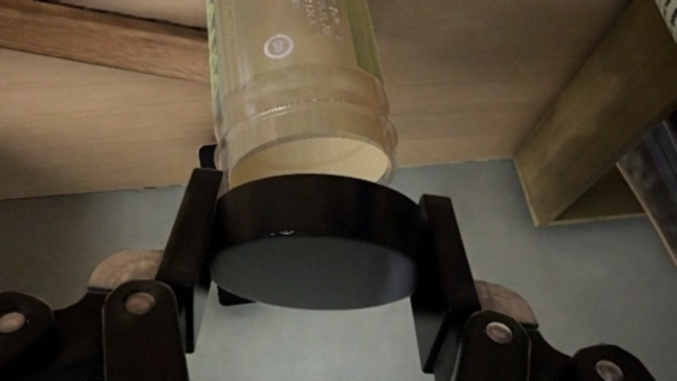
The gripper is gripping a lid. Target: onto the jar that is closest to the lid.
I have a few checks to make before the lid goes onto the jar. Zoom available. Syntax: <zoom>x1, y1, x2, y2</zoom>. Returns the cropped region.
<zoom>120, 30, 450, 360</zoom>
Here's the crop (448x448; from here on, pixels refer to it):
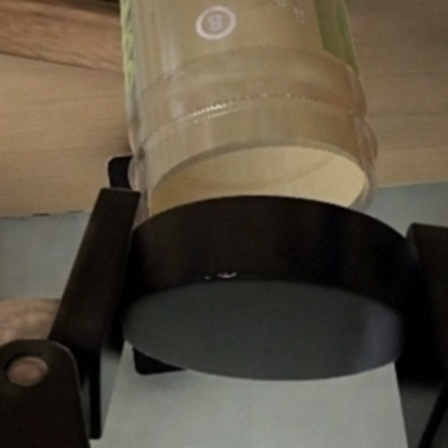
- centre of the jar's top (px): (260, 204)
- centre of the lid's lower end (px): (271, 267)
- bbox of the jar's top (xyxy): [138, 140, 379, 254]
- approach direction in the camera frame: [-0.14, -0.89, 0.43]
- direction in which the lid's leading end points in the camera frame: [0.03, -0.88, 0.47]
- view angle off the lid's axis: 65°
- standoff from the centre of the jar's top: 15.0 mm
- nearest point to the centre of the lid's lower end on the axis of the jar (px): (270, 278)
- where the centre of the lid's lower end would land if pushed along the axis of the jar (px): (260, 191)
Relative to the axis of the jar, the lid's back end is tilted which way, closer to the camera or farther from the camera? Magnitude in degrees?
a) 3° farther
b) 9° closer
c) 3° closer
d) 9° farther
c
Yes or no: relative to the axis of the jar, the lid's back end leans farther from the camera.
no
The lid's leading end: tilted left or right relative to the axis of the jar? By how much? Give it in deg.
right, 10°
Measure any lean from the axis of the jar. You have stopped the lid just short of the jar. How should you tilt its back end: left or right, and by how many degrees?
Right, 10°
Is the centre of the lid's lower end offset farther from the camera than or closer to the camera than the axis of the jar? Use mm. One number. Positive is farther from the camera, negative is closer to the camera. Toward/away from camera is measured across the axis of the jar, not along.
-5.4
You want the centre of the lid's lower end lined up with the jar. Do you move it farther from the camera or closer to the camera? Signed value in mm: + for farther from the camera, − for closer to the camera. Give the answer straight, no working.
5.4
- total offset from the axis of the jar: 5.4 mm
